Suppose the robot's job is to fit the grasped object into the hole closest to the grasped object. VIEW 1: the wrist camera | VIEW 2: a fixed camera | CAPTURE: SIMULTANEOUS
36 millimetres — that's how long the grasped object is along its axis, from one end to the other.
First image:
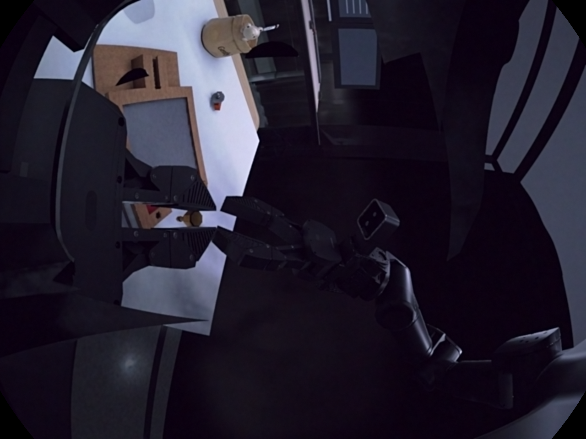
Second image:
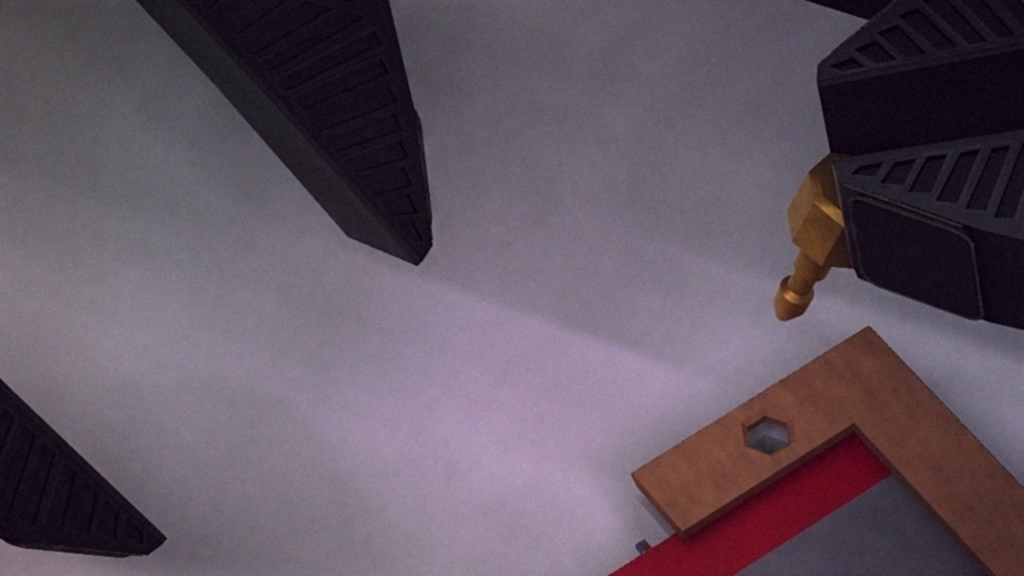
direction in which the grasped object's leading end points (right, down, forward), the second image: [-0.27, 0.57, 0.77]
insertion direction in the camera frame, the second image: [0.06, 0.59, 0.81]
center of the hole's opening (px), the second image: (768, 431)

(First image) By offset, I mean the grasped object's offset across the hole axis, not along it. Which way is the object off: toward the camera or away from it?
Toward the camera, 3 mm.

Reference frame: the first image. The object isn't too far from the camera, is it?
No, it isn't.

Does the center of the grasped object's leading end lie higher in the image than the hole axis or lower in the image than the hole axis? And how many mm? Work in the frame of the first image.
lower, 3 mm
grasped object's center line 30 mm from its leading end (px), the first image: (192, 218)

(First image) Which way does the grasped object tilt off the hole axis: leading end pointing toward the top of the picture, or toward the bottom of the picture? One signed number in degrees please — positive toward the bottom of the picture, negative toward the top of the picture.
1.4
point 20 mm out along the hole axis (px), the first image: (171, 216)
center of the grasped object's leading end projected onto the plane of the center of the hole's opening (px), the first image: (156, 218)

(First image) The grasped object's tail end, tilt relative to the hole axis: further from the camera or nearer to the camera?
nearer

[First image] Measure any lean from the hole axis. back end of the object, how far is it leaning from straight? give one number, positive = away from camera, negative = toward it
-19.3°
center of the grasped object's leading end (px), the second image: (781, 316)
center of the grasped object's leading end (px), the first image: (176, 219)
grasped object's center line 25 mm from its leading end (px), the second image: (833, 229)
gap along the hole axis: 30 mm
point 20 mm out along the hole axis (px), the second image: (767, 365)
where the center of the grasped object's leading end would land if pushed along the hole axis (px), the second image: (781, 415)
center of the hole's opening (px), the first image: (158, 215)
